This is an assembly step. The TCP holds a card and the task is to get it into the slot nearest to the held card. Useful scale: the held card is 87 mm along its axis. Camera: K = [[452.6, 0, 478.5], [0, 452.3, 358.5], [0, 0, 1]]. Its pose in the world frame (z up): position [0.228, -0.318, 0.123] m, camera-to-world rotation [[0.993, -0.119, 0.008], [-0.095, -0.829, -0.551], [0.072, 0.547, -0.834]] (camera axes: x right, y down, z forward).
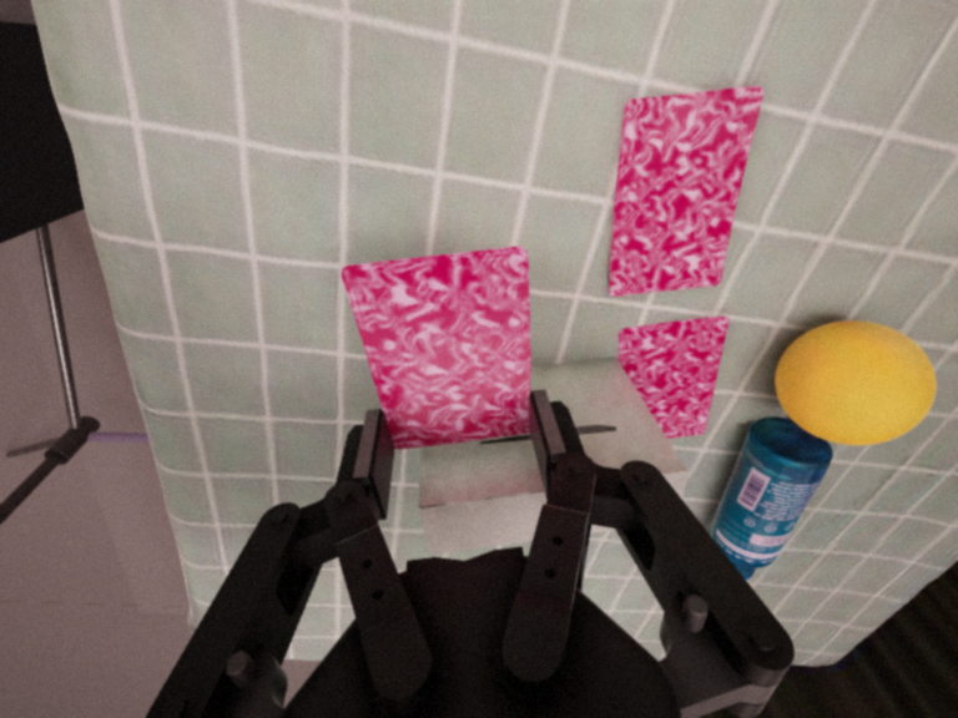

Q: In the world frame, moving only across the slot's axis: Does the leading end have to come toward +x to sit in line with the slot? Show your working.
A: Move to the right ≈ 36.7 mm, along [1.00, 0.00, 0.07]
Move away from the viewer ≈ 13.6 mm, along [0.07, 0.00, -1.00]
x: 36.7 × 1.0 + 13.6 × 0.07 = 37.7 mm
Answer: yes

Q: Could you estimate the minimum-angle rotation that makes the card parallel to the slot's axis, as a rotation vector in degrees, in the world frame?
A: [-7, 0, 1]

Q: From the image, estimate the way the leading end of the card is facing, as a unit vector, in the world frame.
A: [-0.01, -0.99, -0.13]

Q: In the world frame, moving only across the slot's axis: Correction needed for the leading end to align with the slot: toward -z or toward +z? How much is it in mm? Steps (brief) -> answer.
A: Move to the right ≈ 36.7 mm, along [1.00, 0.00, 0.07]
Move away from the viewer ≈ 13.6 mm, along [0.07, 0.00, -1.00]
z: 36.7 × 0.07 + 13.6 × -1.0 = -11.0 mm
Answer: -z, 11.0 mm

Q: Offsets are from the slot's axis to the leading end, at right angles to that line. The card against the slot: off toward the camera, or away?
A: toward the camera

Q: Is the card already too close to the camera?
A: Yes

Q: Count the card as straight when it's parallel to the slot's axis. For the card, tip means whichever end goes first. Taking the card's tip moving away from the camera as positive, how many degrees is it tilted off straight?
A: 7°

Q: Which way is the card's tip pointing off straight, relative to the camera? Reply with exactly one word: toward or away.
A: away

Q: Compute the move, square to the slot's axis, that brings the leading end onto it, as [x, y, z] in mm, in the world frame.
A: [37.6, 0.0, -11.1]

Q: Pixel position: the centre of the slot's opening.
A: (547, 433)

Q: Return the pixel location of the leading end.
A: (463, 442)

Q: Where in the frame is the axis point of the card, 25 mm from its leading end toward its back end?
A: (456, 400)

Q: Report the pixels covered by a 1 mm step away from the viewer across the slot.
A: 1.5

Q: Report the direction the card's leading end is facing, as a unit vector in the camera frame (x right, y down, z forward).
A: [0.07, 0.75, 0.65]

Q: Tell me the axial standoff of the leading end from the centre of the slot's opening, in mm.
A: 11.7 mm

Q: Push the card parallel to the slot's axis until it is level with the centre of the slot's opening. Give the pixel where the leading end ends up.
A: (466, 461)
